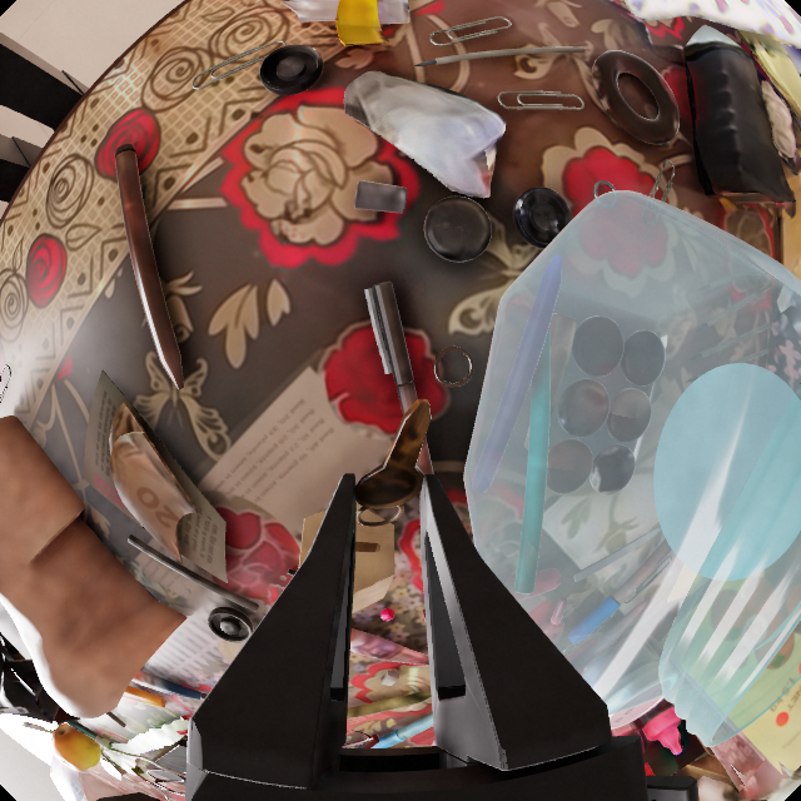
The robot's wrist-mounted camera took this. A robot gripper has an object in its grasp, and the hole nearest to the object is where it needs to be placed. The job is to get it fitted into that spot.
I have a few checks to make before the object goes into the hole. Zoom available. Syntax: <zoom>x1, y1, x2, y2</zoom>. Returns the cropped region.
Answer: <zoom>260, 400, 470, 610</zoom>
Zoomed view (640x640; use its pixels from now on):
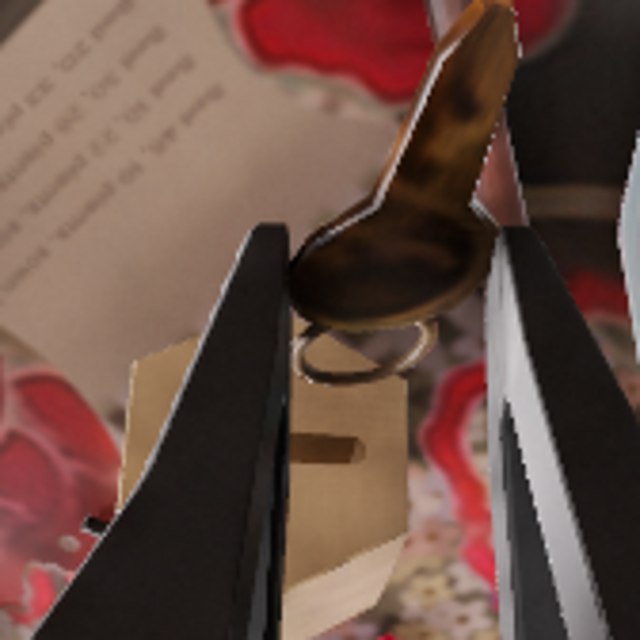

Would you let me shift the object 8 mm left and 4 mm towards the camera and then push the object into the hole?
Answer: No. Swing the object's back end 6° left and 7° towards the camera, pivoting on its leading end. Twist it 12° clockwise, as seen from its back end. Then make that move, and push it straight in.

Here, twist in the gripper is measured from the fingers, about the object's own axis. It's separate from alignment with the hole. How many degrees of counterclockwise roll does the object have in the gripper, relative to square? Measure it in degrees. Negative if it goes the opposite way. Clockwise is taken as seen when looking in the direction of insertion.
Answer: 13
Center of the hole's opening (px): (266, 445)
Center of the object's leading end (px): (349, 382)
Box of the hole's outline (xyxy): [167, 425, 365, 464]
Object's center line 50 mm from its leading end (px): (477, 53)
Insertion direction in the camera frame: [-0.14, 0.68, 0.72]
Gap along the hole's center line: 11 mm
